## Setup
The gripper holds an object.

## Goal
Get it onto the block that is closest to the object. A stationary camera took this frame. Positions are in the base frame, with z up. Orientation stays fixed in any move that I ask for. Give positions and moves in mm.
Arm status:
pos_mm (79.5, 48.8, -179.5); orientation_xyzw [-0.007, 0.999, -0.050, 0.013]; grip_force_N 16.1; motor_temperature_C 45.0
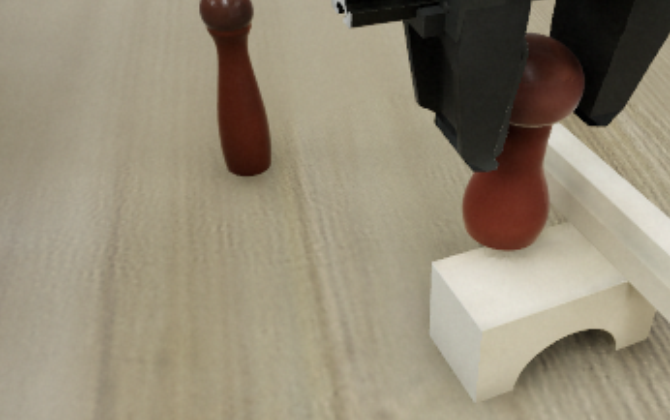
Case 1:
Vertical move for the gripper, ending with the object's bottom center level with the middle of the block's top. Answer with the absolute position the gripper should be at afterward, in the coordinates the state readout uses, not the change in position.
(79.5, 48.8, -184.1)
